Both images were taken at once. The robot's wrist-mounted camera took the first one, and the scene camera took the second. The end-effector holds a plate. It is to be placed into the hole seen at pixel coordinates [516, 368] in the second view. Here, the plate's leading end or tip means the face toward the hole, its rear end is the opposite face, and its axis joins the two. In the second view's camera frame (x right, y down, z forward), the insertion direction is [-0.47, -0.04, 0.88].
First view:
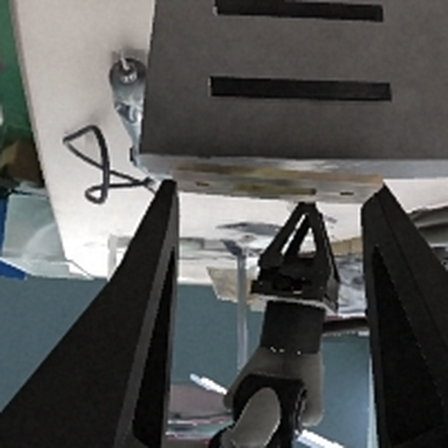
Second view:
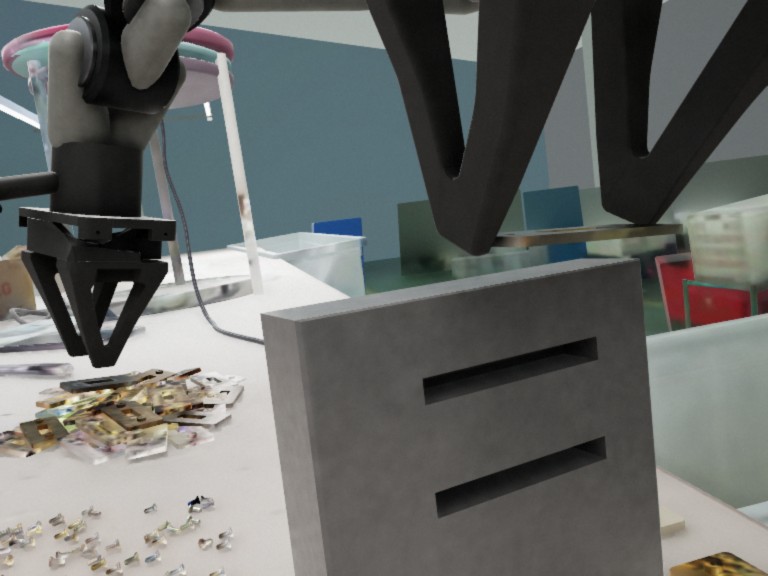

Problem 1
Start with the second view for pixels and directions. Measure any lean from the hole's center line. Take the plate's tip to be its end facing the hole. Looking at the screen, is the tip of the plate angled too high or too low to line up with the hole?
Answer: Too high
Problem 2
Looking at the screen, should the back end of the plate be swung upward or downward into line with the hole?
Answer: upward
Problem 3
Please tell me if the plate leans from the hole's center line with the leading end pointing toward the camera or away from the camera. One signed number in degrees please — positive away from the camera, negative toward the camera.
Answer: -1.4
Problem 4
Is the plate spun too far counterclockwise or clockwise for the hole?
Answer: Clockwise
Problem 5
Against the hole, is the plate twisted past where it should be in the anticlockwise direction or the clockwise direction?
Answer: clockwise
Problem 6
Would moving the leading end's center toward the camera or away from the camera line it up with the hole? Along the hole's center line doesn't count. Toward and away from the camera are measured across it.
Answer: toward
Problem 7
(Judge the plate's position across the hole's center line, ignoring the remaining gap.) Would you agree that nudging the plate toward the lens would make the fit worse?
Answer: No
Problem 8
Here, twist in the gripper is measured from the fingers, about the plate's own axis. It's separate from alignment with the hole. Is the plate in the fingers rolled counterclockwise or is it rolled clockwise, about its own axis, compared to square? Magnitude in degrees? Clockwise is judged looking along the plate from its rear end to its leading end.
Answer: clockwise, 3.9 degrees
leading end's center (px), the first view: [272, 196]
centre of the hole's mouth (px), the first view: [302, 89]
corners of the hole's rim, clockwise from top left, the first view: [210, 76], [390, 82], [391, 101], [208, 96]
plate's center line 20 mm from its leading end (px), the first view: [278, 174]
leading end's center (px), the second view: [539, 234]
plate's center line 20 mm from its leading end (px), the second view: [607, 234]
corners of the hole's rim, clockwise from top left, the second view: [422, 378], [596, 336], [598, 359], [425, 405]
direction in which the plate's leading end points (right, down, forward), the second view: [-0.49, -0.07, 0.87]
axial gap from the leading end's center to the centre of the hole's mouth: 2.5 mm
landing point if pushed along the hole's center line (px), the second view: [532, 234]
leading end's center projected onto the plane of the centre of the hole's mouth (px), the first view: [271, 197]
